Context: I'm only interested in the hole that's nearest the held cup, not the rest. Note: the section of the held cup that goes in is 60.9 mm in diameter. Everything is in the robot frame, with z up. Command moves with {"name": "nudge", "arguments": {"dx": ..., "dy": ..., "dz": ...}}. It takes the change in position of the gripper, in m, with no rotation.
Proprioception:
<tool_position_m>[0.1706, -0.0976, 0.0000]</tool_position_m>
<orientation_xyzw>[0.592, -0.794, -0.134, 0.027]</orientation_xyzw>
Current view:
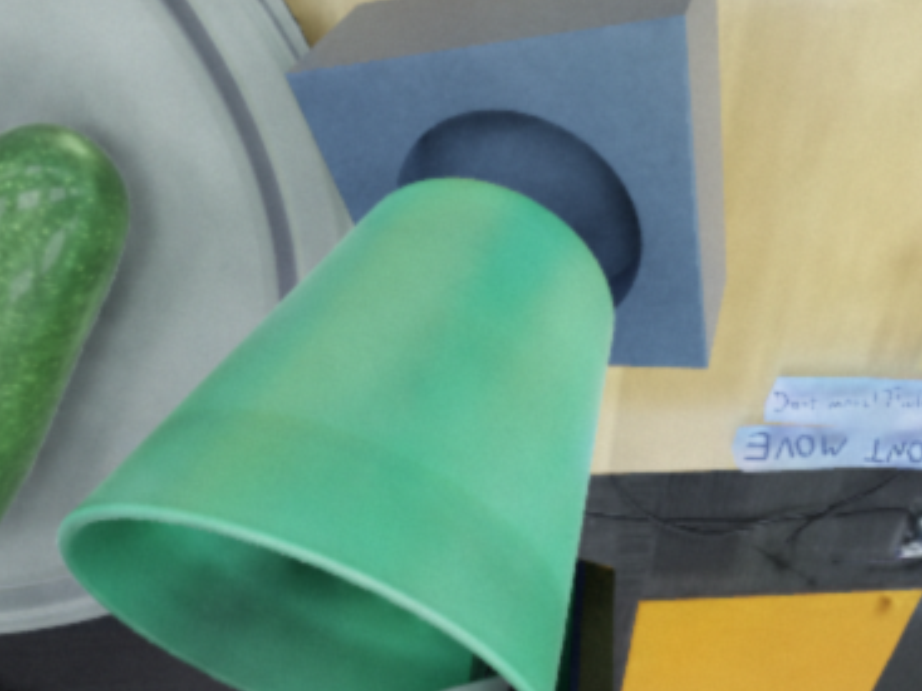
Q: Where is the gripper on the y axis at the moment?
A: -0.0976
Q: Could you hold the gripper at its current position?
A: {"name": "nudge", "arguments": {"dx": 0.0000, "dy": 0.0000, "dz": 0.0000}}
